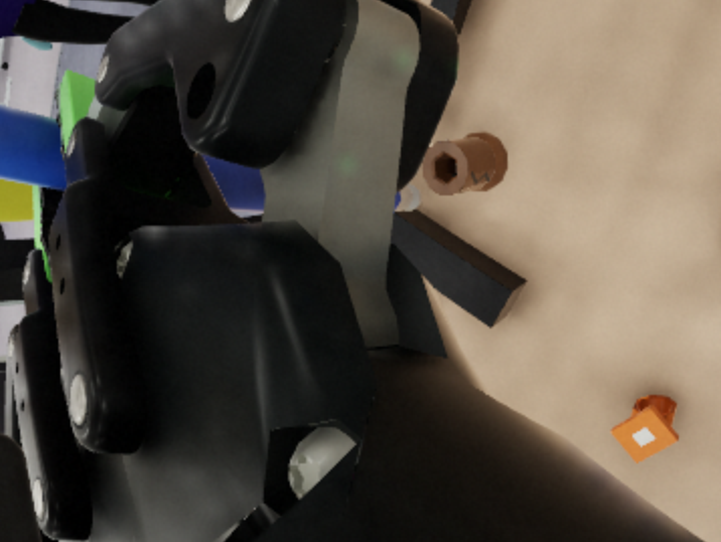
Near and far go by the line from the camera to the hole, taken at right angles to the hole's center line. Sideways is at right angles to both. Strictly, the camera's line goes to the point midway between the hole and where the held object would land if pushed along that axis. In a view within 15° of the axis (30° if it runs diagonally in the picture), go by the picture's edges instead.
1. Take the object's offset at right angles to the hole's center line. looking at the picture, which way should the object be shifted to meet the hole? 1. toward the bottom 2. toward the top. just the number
2

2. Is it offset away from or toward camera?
Toward

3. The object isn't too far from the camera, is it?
No, it isn't.

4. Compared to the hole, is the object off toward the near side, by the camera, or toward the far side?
Toward the near side, 4.7 mm.

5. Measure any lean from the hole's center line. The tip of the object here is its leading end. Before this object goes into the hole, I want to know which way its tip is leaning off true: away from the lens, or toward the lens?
Away from the lens

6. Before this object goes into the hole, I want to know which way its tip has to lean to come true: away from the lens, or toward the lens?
Toward the lens

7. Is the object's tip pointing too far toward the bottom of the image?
Yes

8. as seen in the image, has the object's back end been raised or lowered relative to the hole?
it's been raised.

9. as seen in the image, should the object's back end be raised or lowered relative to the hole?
it should be lowered.
